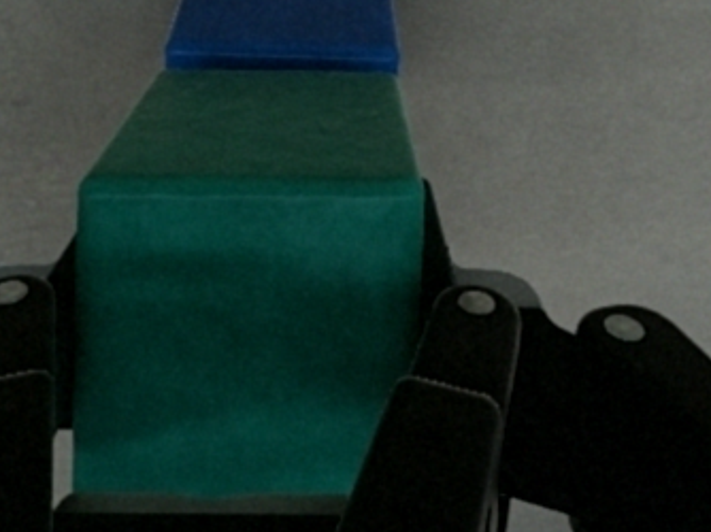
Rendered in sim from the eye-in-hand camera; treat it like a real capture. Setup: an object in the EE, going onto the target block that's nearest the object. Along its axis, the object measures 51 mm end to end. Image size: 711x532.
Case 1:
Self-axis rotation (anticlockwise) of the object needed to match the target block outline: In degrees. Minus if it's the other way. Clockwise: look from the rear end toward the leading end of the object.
-2
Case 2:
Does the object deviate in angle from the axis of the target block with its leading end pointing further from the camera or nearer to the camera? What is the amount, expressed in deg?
20° further
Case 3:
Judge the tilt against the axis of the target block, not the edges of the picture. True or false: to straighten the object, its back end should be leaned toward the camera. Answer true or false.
false
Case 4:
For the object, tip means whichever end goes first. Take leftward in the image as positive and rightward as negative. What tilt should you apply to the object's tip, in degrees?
2°
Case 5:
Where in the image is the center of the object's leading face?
(275, 186)
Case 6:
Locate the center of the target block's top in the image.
(279, 142)
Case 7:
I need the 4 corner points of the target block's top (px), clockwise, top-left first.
(163, 48), (400, 55), (382, 226), (167, 223)
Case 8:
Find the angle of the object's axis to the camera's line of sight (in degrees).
26
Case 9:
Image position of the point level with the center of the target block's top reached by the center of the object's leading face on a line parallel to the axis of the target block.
(278, 143)
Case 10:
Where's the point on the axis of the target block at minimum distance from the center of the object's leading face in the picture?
(276, 186)
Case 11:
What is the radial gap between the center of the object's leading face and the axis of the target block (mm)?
0
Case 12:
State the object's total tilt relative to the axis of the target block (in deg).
20
